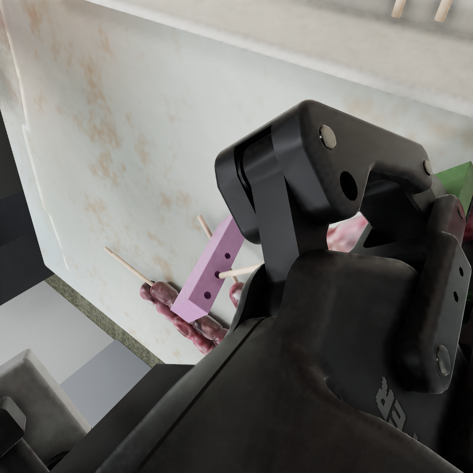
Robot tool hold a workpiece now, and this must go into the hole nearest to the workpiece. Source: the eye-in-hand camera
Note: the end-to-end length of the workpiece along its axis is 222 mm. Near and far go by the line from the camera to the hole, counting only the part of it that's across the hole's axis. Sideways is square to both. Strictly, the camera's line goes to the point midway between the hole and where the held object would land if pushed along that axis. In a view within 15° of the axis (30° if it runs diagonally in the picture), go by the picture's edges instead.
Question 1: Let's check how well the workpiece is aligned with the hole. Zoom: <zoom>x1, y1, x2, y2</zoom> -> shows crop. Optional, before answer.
<zoom>170, 220, 270, 320</zoom>
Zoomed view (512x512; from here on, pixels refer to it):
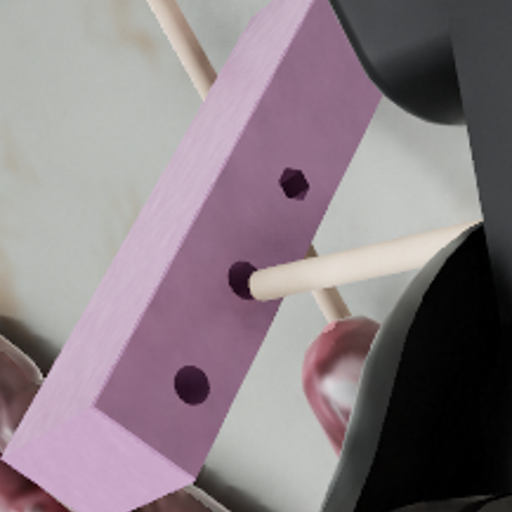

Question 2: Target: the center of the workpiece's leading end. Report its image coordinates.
x=258, y=286

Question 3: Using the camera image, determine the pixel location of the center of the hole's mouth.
x=245, y=280

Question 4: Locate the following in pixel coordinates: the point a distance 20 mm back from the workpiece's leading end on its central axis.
x=355, y=261

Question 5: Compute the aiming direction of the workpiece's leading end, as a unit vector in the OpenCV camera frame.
[-0.65, 0.23, 0.73]

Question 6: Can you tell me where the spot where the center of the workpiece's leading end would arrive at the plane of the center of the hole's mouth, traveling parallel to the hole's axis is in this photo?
x=248, y=292

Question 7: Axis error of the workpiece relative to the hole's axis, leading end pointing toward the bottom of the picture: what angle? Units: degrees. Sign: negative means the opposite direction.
-10

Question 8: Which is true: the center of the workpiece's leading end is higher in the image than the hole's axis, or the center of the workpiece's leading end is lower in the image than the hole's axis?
lower

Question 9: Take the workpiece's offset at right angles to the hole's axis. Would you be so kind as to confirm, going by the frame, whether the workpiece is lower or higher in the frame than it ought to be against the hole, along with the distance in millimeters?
Lower, 1.6 mm

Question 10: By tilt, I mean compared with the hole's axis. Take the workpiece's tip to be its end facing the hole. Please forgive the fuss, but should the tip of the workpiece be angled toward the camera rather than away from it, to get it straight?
No

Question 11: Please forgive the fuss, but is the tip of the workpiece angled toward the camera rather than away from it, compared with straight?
Yes
